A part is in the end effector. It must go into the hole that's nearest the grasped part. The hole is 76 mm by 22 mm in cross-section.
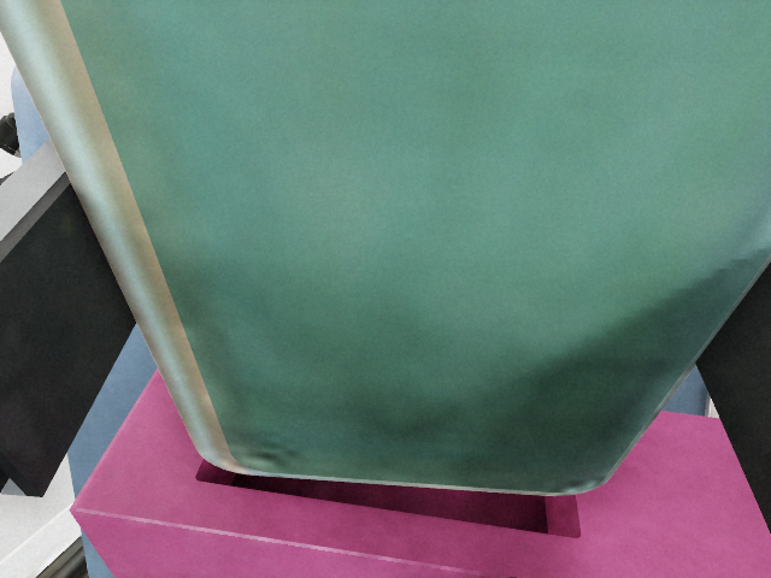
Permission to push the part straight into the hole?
No. Tilt the part's back end 6° to the far side, pivoting on its leading end. Turn it 5° clockwise, as seen from its back end. Move the part 2.0 mm left. Then guide it straight in.
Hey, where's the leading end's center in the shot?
(400, 439)
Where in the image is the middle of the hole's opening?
(389, 459)
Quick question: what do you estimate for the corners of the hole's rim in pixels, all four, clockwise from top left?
(232, 394), (567, 440), (582, 539), (193, 480)
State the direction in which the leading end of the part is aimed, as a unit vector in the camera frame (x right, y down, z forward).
[-0.03, 0.69, 0.72]
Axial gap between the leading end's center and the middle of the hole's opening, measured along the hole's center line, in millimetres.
6.9 mm
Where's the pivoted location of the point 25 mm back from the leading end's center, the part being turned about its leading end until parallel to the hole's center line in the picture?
(409, 353)
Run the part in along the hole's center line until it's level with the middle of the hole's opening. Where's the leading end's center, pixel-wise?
(398, 458)
